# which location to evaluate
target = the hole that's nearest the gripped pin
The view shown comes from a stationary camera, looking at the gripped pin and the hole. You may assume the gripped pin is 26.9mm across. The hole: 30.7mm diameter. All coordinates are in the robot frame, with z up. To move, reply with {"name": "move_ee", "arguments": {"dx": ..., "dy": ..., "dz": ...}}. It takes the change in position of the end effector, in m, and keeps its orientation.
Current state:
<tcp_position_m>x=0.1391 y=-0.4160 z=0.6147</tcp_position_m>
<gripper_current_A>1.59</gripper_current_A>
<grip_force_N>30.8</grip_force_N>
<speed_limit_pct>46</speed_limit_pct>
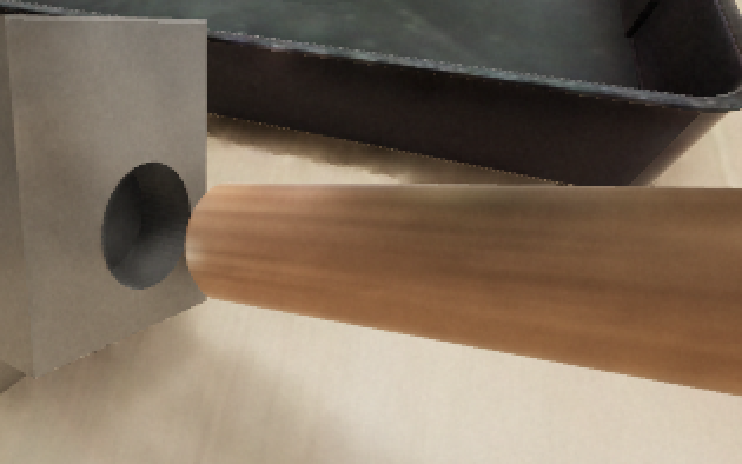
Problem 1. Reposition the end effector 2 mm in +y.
{"name": "move_ee", "arguments": {"dx": 0.0000, "dy": 0.0020, "dz": 0.0000}}
